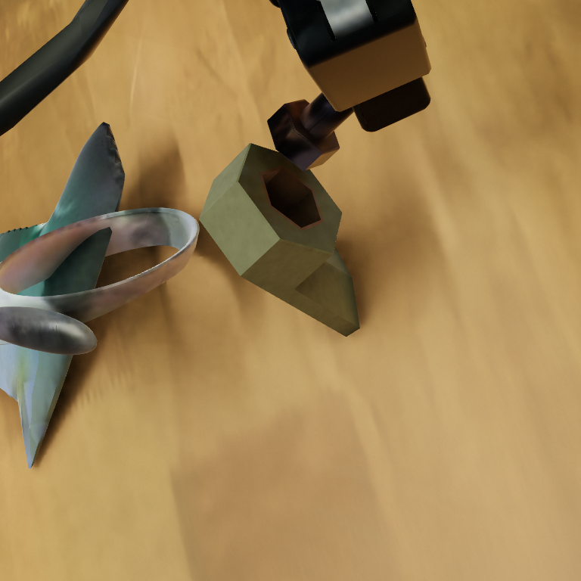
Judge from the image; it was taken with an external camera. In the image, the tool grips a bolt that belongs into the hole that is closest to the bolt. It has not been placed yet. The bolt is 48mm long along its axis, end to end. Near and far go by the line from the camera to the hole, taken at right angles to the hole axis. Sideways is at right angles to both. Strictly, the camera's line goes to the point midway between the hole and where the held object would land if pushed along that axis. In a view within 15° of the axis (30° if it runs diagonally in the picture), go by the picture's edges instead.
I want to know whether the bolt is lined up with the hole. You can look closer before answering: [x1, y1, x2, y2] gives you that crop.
[220, 60, 450, 290]
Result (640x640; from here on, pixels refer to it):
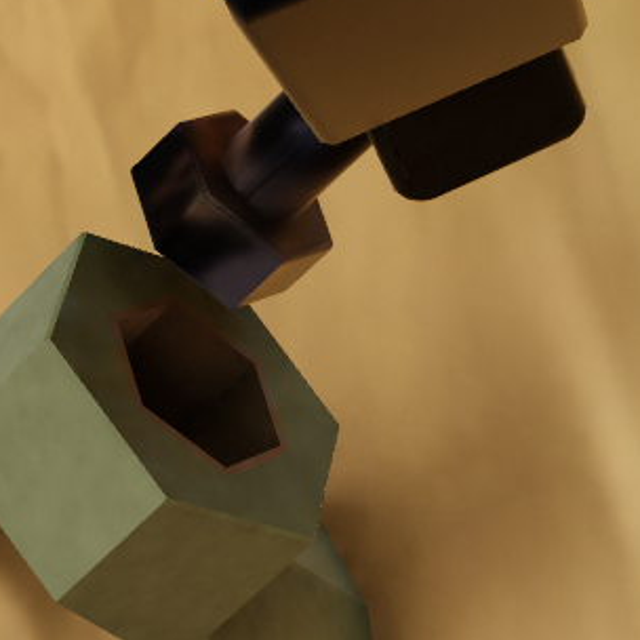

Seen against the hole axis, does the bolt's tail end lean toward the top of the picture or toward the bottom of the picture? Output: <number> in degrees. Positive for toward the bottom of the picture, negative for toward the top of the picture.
+0.9

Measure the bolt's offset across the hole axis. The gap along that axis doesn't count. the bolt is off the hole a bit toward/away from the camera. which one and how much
away, 11 mm

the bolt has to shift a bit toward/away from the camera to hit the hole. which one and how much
toward, 11 mm
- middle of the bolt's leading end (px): [201, 238]
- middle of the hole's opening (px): [199, 383]
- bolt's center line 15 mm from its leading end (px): [286, 156]
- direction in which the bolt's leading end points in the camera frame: [-0.63, 0.54, 0.55]
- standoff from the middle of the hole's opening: 7 mm
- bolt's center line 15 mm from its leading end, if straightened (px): [284, 155]
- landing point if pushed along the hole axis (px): [164, 273]
